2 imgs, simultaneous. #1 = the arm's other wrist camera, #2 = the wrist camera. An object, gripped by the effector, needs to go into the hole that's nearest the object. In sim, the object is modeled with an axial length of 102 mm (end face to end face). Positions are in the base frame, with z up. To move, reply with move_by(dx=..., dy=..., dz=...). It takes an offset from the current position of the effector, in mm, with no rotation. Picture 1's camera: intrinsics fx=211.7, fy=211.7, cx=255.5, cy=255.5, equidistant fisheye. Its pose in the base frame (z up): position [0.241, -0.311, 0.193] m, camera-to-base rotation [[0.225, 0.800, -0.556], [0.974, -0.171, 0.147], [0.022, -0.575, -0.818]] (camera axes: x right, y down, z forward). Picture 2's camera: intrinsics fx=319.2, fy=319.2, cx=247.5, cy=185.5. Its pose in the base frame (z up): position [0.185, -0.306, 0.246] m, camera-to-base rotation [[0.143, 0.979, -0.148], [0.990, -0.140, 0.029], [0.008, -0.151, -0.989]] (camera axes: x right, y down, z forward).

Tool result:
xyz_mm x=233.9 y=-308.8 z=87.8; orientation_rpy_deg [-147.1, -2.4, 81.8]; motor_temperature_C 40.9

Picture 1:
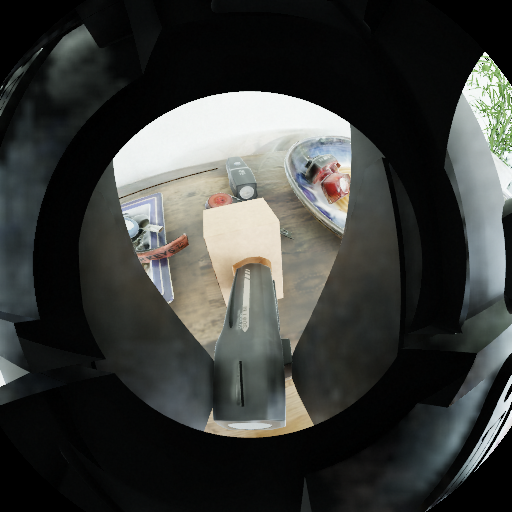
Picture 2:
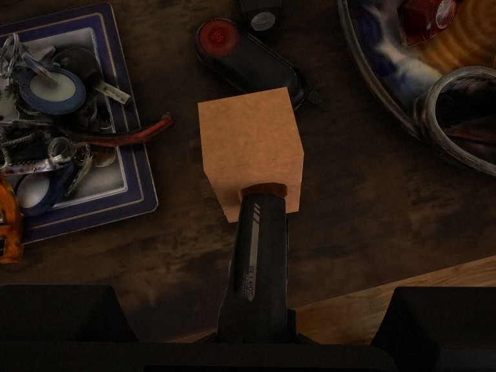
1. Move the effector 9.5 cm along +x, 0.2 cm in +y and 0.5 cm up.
move_by(dx=95.0, dy=2.0, dz=5.0)
